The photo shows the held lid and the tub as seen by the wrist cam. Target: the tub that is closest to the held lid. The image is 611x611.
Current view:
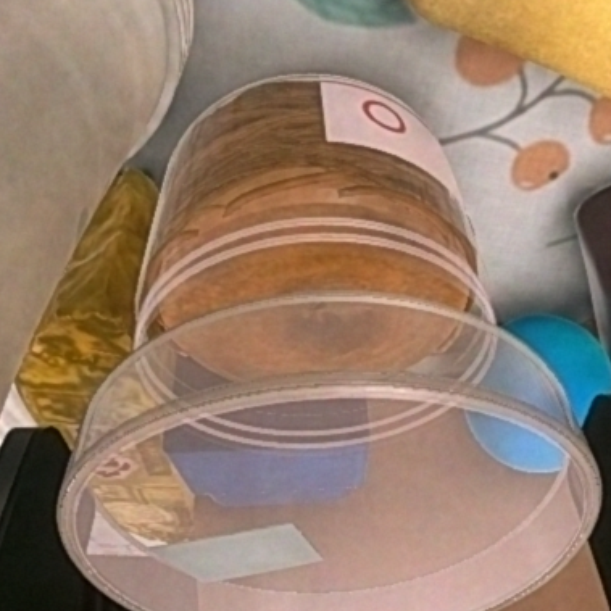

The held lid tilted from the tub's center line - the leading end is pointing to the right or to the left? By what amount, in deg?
right, 0.8°
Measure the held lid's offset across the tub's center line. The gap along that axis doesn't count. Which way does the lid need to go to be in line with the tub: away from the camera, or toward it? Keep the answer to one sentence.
It needs to go away from the camera.
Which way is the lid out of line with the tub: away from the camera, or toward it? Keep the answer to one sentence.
It is out of line toward the camera.
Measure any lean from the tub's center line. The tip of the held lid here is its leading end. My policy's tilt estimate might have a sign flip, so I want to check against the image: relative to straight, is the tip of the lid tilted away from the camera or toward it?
The tip is tilted away from the camera.
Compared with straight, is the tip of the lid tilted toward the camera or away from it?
The tip is tilted 13.7° away from the camera.
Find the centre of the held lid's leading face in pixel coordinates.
(329, 496)
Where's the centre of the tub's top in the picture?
(317, 372)
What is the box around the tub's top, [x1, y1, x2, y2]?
[135, 236, 499, 448]
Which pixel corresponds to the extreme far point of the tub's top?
(322, 448)
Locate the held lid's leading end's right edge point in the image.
(562, 475)
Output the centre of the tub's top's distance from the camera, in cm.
11.8 cm
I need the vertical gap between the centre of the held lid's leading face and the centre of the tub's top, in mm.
33.7 mm
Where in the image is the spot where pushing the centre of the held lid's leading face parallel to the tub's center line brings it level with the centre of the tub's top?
(318, 334)
